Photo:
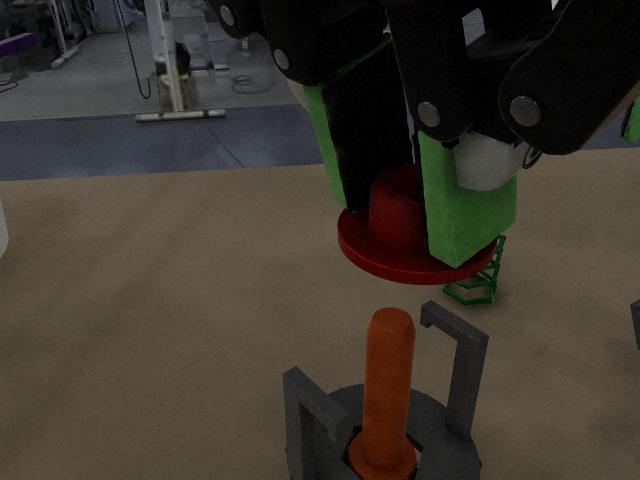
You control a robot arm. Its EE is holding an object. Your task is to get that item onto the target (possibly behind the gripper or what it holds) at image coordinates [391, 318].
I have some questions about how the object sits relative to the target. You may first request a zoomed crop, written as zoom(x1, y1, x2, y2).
zoom(280, 110, 540, 370)
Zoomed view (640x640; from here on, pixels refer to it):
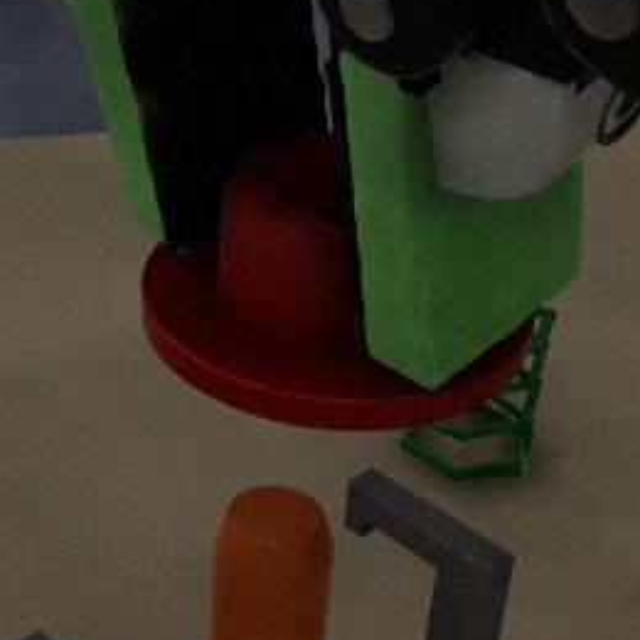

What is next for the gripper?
Tilt the object's tail end 2° farther from the camera, pivoting on its lower end. Move the object 4 mm left. Then guide it straight on.

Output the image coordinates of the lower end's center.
[332, 314]

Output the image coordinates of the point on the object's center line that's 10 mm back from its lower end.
[340, 232]

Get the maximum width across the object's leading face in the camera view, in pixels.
390

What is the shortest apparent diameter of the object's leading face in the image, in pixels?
213

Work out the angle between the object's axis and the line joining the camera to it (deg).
56

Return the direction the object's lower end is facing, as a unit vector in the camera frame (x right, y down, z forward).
[0.02, 0.83, 0.56]

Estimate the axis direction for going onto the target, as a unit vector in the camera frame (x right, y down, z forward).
[0.01, 0.85, 0.53]

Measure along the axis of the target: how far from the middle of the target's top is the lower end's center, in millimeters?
27 mm

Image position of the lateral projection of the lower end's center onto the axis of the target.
[289, 316]

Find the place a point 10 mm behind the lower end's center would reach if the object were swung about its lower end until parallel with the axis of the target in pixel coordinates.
[340, 230]

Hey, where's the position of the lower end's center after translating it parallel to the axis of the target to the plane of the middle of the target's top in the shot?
[314, 511]
